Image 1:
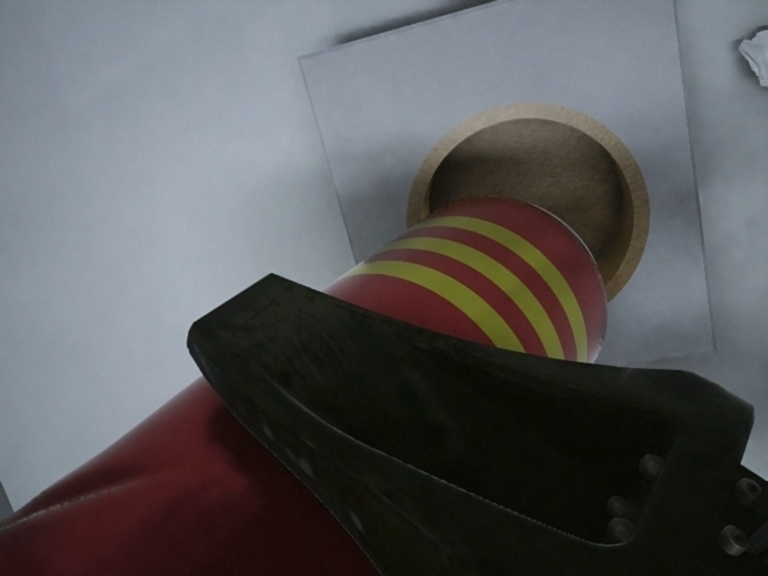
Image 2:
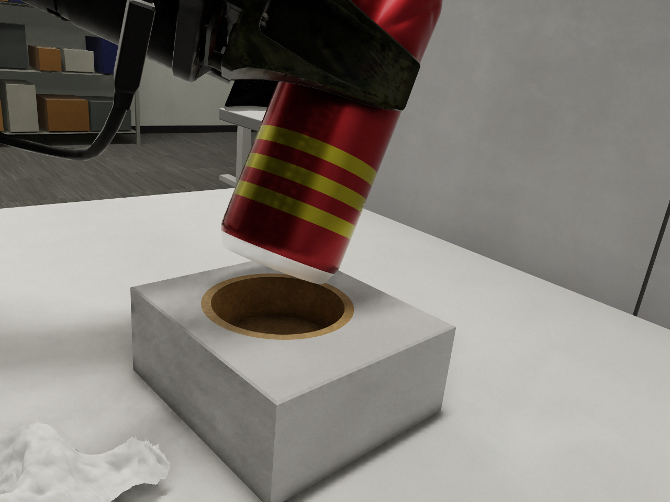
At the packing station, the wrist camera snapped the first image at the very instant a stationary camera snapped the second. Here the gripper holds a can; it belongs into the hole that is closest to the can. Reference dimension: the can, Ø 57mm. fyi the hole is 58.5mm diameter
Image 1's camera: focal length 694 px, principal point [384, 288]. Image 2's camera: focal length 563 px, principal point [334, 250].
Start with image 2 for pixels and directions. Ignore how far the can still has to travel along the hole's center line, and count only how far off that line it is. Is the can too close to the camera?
No.
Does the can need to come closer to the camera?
Yes.
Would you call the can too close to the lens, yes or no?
No
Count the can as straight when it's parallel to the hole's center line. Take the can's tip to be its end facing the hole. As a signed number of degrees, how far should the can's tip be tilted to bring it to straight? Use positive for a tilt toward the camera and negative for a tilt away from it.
-18°
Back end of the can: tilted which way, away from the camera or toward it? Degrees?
Away from the camera, 18°
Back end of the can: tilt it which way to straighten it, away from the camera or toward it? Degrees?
Toward the camera, 18°
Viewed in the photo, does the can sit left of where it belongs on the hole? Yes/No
Yes
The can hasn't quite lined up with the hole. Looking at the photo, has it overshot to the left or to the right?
It has overshot to the left.
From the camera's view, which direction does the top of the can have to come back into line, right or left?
Left
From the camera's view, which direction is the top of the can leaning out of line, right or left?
Right
